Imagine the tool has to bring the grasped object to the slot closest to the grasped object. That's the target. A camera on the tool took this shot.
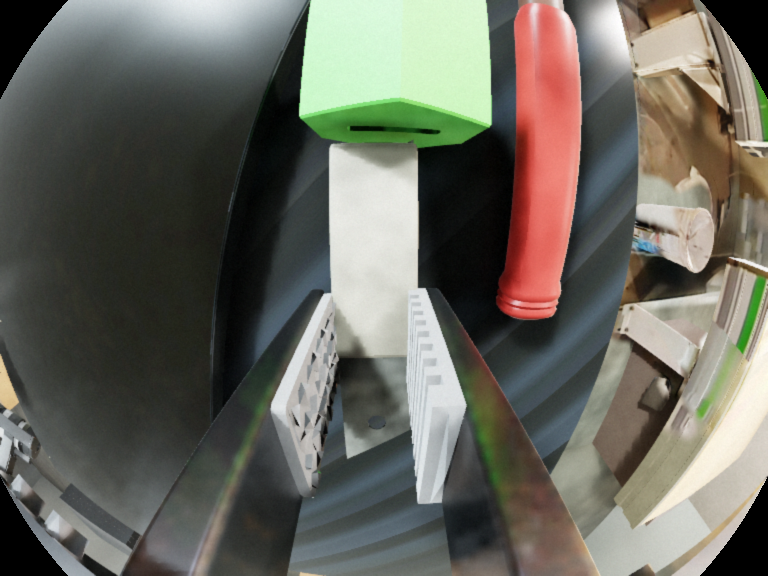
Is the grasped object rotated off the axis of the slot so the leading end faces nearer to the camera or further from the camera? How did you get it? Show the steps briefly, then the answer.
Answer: If it were straight, the grasped object would be seen about 79° from end-on
It's seen about 72° from end-on
Its rear end leans 79 - 72 = 7° nearer to the camera, so its leading end points further from the camera
So: Further
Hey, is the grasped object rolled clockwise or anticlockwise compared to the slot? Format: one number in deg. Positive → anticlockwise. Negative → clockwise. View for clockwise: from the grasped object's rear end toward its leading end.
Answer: -2
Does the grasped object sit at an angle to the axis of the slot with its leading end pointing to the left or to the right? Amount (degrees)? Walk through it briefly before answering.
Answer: Leading end at x=375, y=138
50 mm back along its center line: x=371, y=351
If it were straight, that would be at x=369, y=341
The difference has a component of 2.7 px to the right
At about 3.98 px/mm, that's 2.7 / 3.98 = 0.7 mm
Its rear end leans asin(0.7 / 50) = 1° that way, so its leading end points to the left
So: Left, 1°
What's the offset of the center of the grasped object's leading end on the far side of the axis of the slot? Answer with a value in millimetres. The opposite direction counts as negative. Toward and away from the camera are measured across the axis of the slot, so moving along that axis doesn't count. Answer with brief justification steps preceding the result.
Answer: Leading end at x=375, y=138, slot at x=393, y=129
Gap along the axis ≈ 3.7 mm
Pushed straight in, it lands at x=375, y=122
Its miss has a component of 6.0 px nearer to the camera
Scale that way ≈ 0.93 px/mm
Offset = 6.0 / 0.93 = 6.5 mm
So: -6.5
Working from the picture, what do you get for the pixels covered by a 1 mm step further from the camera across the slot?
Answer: 0.9
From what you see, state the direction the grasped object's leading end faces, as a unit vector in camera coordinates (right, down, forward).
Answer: [0.02, -0.98, -0.19]
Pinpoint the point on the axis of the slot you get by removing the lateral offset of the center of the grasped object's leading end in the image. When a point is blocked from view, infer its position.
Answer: x=393, y=143
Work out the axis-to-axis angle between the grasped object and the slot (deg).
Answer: 7°
